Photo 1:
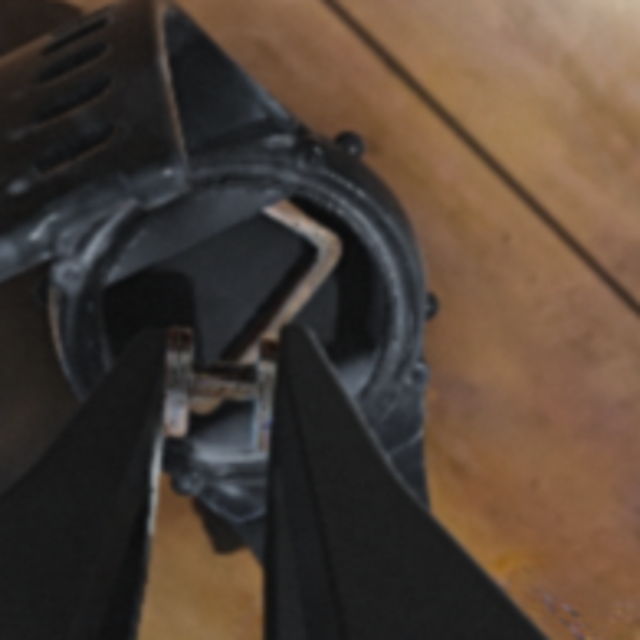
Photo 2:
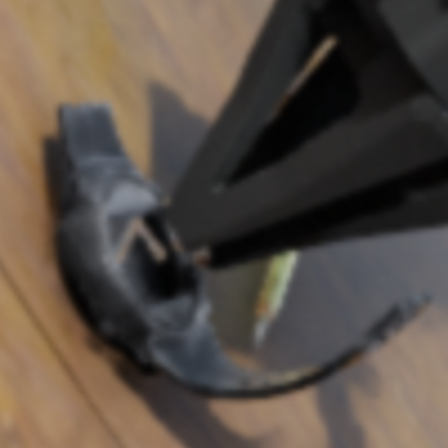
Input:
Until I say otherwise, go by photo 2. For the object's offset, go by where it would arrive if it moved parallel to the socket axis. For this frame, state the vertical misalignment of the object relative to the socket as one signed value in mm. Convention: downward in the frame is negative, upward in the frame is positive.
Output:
+0.8 mm
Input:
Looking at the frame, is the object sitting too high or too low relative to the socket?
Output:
Too high
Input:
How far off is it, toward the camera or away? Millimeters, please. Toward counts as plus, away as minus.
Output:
-4.2 mm
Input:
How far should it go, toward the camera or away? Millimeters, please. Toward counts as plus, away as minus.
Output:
+4.2 mm
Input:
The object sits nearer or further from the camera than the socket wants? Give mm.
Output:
Further, 4.2 mm.
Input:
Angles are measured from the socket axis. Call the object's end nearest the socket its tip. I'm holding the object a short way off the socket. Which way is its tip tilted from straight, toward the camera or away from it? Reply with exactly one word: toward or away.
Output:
toward
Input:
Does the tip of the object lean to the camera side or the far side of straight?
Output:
It leans to the camera side, by 8°.
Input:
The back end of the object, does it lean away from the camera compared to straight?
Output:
Yes
